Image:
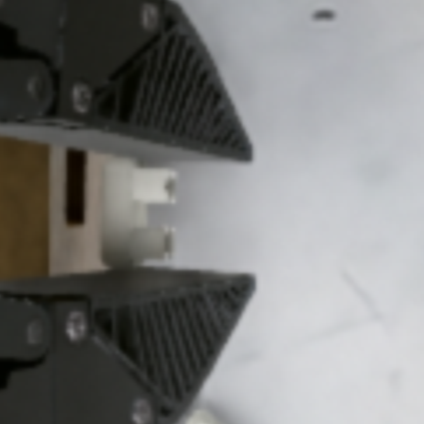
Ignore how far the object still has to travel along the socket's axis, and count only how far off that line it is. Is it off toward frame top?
No
